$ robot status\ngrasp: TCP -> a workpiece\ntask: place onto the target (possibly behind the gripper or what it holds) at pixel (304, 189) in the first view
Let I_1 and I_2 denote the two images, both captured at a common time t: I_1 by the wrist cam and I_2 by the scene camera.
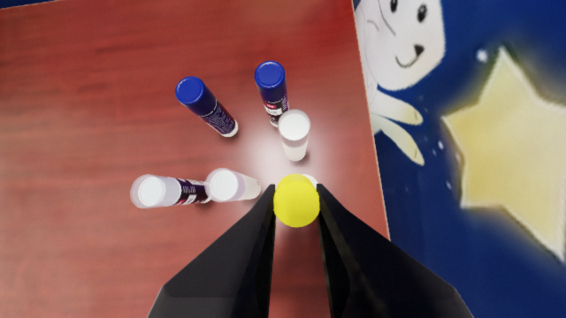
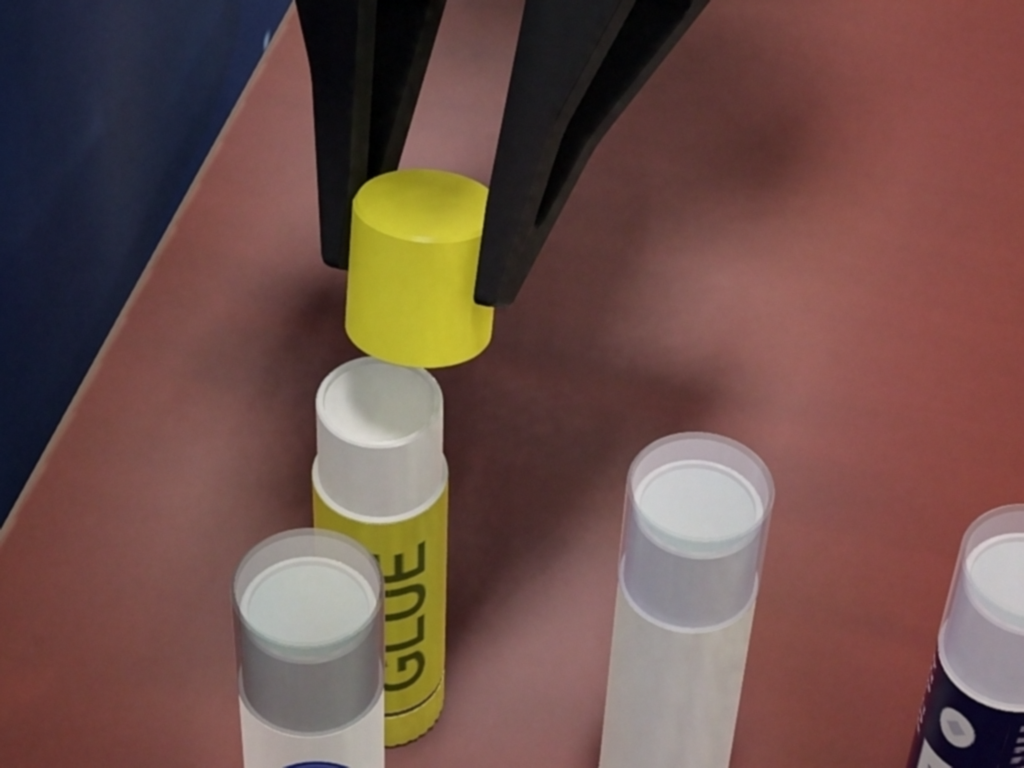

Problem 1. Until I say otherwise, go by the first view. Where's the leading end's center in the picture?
(295,192)
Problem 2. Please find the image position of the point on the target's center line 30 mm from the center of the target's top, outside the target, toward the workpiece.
(305,188)
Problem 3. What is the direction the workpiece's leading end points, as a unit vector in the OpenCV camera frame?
[0.04, -0.08, 1.00]
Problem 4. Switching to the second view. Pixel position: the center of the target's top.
(379,399)
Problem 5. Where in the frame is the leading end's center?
(418,329)
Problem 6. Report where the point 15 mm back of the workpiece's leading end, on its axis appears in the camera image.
(424,253)
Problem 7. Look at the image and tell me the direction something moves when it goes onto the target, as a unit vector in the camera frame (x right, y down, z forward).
[-0.03, 0.69, 0.72]
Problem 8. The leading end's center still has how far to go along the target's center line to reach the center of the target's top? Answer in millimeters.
17.5 mm
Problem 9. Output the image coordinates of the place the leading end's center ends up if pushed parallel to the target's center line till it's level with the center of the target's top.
(417,399)
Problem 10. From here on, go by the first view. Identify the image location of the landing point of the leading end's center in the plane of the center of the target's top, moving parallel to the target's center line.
(295,193)
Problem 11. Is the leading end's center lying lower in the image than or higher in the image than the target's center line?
lower
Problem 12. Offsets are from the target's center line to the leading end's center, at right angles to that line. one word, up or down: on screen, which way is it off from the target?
down
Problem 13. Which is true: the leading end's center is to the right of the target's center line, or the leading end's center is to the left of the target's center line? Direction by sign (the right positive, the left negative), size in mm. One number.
-6.2
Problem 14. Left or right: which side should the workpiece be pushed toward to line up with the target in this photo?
right
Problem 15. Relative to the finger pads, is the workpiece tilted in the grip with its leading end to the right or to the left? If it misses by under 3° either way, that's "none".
none
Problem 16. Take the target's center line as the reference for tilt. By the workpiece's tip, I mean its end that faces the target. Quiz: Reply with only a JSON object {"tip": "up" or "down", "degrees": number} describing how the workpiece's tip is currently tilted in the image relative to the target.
{"tip": "up", "degrees": 14}
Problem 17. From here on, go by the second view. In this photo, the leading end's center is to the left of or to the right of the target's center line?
right
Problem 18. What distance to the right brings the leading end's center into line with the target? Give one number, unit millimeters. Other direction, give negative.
-6.7
